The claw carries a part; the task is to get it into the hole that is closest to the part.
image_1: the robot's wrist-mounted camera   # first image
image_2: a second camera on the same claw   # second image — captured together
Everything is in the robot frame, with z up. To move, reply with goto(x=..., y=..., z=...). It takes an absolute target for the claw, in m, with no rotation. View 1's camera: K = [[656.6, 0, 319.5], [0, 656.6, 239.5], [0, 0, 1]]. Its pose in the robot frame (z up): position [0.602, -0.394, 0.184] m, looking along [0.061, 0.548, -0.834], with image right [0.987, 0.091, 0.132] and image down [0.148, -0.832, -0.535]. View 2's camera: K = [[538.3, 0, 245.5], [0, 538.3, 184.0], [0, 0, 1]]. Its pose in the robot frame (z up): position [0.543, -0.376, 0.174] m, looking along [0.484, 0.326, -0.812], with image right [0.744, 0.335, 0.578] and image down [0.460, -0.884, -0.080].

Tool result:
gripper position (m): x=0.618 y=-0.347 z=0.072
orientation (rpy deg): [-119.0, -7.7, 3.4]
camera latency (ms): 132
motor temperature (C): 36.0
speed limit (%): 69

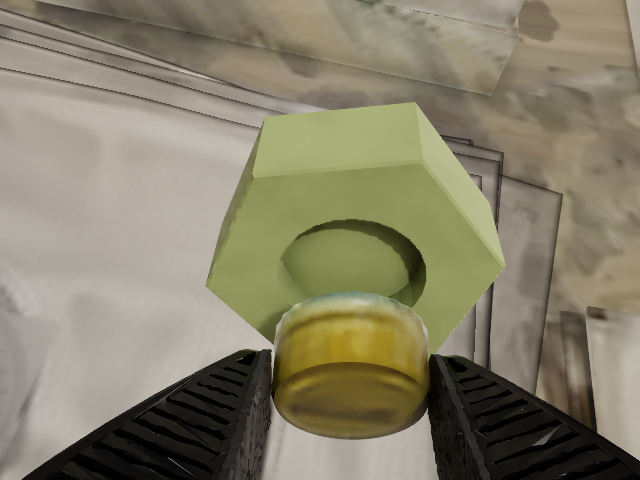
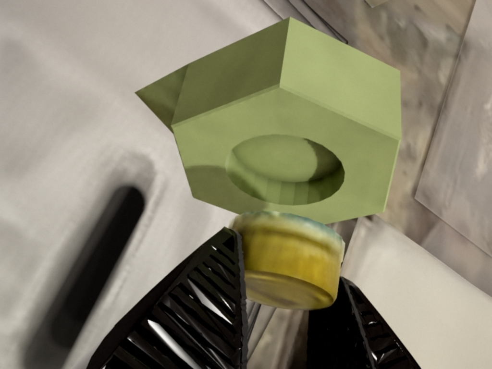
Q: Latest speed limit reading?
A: 69%
